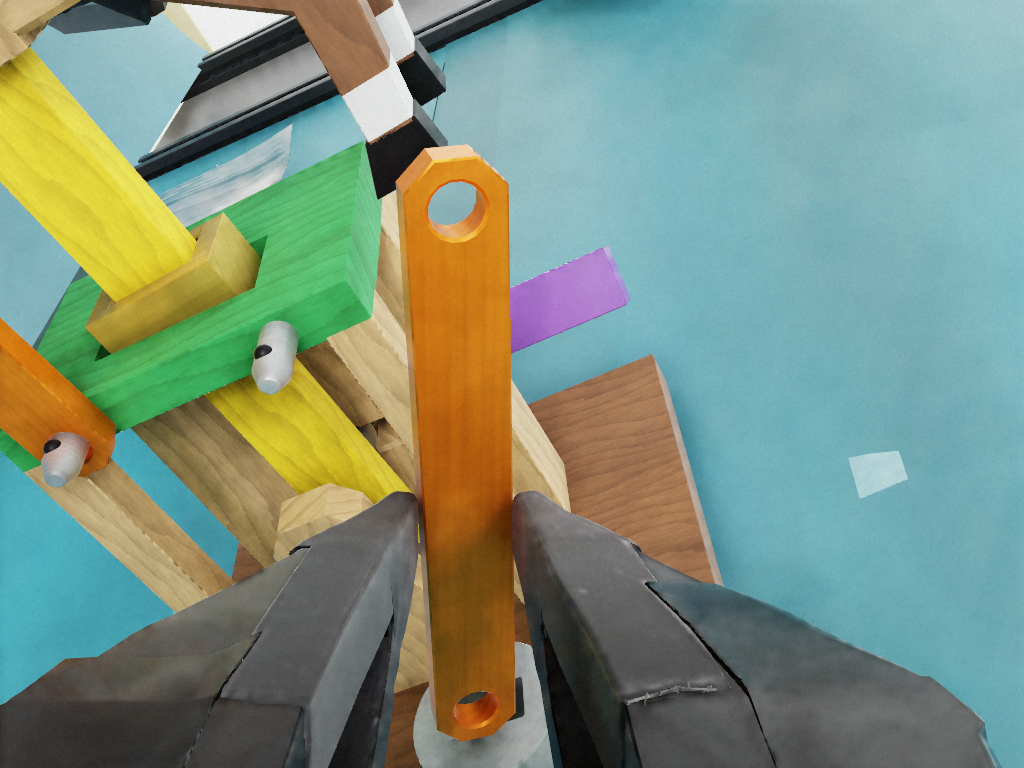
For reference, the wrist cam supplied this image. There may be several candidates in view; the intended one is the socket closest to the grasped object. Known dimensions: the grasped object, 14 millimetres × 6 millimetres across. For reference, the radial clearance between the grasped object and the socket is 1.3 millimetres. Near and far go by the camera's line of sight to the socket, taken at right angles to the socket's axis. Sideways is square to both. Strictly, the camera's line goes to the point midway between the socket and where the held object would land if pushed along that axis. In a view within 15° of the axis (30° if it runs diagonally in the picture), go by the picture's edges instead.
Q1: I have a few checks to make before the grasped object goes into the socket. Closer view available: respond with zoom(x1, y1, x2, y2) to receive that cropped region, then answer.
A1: zoom(190, 318, 640, 768)
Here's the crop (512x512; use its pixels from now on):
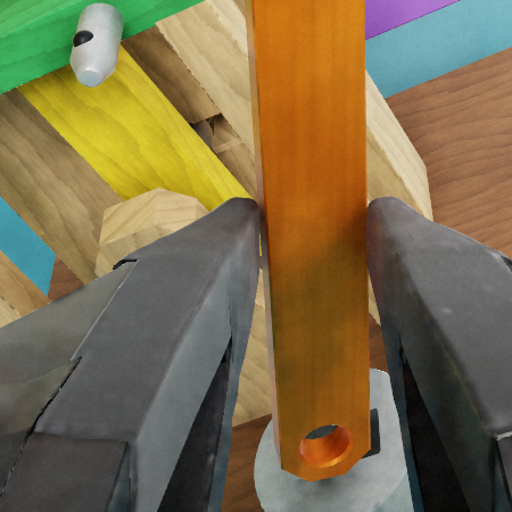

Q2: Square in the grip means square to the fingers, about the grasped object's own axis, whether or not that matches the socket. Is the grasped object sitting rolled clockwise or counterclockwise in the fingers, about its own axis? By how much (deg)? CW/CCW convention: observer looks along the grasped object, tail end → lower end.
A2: 14° counterclockwise

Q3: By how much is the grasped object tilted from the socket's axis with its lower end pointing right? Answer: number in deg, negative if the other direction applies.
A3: -26

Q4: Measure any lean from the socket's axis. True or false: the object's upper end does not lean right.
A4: false

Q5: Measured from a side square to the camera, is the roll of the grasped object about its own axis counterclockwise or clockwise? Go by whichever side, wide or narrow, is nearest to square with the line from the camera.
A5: Counterclockwise

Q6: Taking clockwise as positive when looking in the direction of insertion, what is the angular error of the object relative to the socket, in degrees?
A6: -15°

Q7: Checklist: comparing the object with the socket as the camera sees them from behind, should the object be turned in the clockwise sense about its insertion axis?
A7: Yes

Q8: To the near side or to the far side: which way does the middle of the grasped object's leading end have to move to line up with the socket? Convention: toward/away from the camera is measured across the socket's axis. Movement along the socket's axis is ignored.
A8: Far side

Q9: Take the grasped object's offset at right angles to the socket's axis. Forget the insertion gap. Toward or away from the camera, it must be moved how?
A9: Away from the camera
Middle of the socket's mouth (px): (333, 444)
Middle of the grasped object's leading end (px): (322, 465)
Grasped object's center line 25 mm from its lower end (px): (317, 342)
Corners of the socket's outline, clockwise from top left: (287, 437), (377, 407), (380, 452), (287, 482)
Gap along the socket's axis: 3.6 mm
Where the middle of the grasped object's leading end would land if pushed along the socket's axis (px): (333, 476)
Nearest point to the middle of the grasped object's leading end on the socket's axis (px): (322, 433)
